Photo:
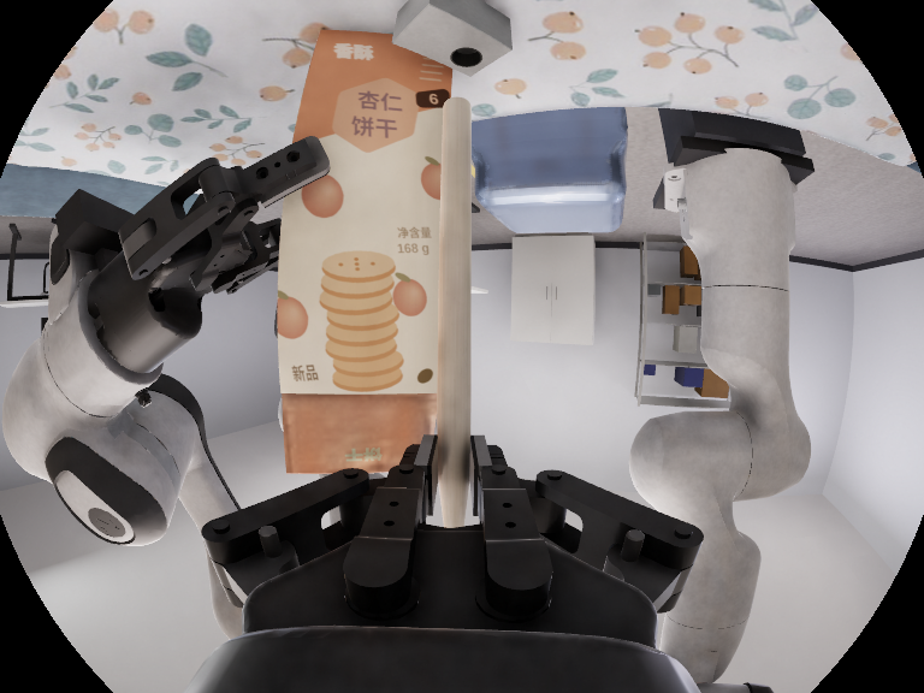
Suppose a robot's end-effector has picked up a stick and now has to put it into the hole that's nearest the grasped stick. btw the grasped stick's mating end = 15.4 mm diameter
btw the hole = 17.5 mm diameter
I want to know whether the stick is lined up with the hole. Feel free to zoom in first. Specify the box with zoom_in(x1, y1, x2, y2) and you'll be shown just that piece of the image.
zoom_in(380, 40, 560, 220)
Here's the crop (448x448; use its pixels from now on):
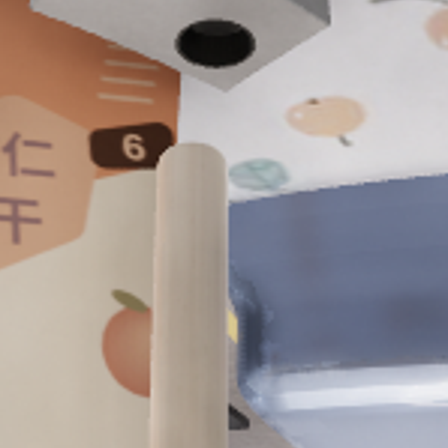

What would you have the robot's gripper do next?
Swing the stick's rear end 6 deg to the far side, pivoting on its leading end. Shift the stick 4.3 mm right. Then guide it straight in.
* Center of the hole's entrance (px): (215,44)
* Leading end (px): (193,154)
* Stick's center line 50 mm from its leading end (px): (189,334)
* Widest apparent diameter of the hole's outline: 73 px
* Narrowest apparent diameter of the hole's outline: 44 px
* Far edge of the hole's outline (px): (214,66)
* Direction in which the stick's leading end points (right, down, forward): [0.01, -1.00, 0.02]
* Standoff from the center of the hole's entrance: 37.0 mm
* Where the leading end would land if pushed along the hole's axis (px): (197,44)
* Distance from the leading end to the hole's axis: 4.3 mm
